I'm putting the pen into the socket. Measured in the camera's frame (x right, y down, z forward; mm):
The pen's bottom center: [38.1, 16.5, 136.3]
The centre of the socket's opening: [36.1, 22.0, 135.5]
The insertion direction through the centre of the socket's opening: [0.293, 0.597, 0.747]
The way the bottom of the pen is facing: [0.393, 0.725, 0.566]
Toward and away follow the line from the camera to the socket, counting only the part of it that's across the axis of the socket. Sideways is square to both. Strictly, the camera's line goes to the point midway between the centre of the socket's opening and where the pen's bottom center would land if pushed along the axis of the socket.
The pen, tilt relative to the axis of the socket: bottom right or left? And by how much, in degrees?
Right, 6.7°

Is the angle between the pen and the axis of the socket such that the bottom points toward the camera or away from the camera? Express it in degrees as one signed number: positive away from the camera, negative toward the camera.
-12.3

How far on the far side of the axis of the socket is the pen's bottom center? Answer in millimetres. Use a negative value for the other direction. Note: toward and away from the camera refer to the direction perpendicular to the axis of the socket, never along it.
5

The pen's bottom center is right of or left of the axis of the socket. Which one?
Right
